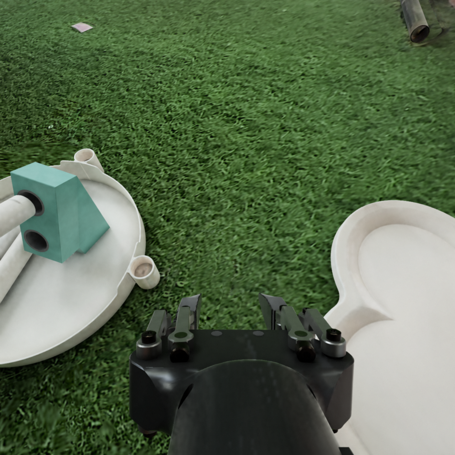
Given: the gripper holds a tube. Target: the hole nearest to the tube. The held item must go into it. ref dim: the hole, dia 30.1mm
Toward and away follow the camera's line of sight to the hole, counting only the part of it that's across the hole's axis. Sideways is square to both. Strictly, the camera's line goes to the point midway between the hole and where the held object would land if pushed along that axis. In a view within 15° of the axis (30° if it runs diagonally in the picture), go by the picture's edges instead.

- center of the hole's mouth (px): [30, 203]
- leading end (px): [23, 206]
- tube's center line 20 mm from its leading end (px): [10, 214]
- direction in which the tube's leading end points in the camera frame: [0.13, -0.52, 0.84]
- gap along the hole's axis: 8.2 mm
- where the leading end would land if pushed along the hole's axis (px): [29, 203]
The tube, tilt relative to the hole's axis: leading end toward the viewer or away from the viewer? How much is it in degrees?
away, 3°
